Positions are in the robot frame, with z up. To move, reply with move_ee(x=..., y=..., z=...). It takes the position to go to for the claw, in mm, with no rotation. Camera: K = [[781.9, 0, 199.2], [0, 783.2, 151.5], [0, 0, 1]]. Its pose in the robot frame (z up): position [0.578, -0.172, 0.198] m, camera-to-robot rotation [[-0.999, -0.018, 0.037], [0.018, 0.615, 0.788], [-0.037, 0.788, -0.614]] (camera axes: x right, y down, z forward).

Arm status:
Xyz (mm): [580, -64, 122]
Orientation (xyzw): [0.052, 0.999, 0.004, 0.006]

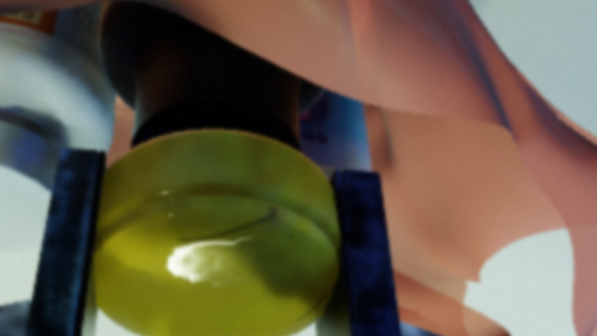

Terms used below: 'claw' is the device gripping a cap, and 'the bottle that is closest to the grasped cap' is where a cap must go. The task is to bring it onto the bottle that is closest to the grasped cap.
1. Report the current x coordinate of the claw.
580 mm

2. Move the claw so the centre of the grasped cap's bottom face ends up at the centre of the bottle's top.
move_ee(x=580, y=-57, z=105)
